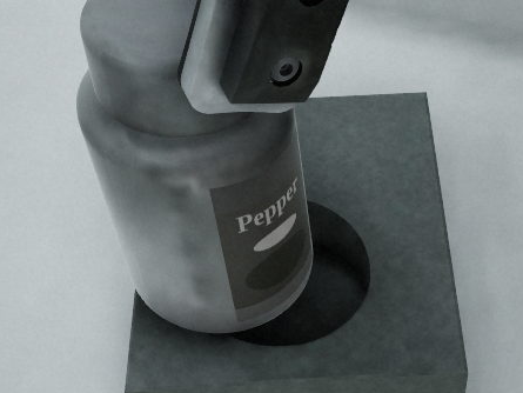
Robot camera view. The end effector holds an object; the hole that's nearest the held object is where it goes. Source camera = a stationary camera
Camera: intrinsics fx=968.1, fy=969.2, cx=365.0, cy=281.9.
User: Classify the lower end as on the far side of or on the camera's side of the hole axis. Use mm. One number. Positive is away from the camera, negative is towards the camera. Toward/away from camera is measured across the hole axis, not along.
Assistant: +3.9
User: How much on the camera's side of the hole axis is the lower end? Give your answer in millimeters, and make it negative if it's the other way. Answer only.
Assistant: -3.9
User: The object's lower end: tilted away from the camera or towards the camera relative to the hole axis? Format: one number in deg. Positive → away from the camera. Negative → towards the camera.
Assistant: +1
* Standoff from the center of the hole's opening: 0.9 mm
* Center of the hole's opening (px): (277, 267)
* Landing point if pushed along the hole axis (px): (222, 262)
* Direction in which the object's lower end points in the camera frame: [0.00, 0.60, 0.80]
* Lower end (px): (222, 260)
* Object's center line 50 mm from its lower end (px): (191, 98)
